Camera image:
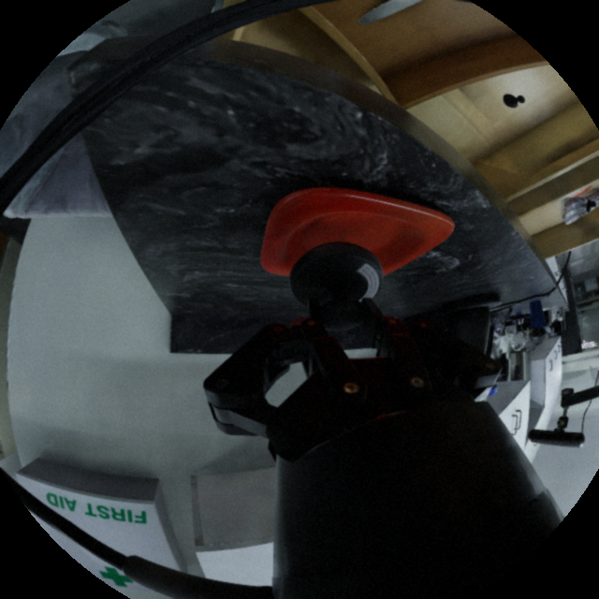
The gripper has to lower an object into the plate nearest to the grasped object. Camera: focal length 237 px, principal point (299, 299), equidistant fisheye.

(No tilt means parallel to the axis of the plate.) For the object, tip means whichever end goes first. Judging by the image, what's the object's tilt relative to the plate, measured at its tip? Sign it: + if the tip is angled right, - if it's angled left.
-4°
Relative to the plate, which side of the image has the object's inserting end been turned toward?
Left
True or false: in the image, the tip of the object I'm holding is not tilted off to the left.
False
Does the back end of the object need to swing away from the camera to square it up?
Yes
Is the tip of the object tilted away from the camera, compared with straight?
Yes
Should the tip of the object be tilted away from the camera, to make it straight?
No
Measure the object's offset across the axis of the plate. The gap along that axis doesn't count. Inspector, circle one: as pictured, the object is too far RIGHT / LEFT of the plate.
Left
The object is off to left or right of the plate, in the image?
Left
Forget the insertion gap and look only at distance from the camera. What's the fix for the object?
Move it away from the camera.
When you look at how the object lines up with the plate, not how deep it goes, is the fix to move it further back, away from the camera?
Yes
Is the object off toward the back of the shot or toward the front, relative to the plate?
Toward the front
